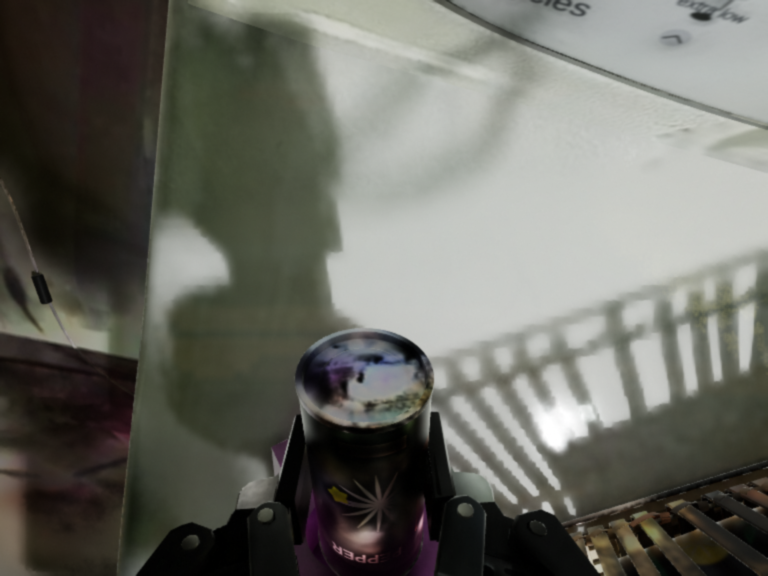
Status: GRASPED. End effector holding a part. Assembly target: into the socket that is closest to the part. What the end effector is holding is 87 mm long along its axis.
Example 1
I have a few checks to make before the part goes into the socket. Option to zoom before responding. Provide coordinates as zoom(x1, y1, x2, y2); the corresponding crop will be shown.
zoom(230, 216, 590, 576)
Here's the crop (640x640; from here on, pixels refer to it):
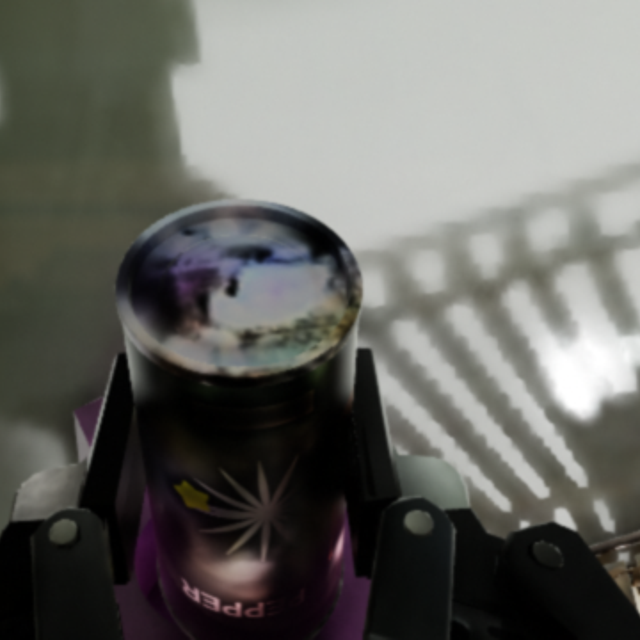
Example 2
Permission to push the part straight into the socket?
Not yet. Swing the part's tail end 14° further from the camera, pivoting on its leading end. Move the part 5.8 mm to the left and 7.2 mm further from the camera. Then guide it straight in.
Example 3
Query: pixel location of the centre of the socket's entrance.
(225, 552)
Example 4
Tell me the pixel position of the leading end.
(250, 559)
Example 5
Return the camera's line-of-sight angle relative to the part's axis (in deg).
29
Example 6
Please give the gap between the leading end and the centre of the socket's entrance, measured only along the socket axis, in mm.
5.3
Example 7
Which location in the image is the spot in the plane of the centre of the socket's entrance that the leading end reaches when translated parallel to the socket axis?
(250, 576)
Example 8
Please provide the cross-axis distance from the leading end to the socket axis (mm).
9.3
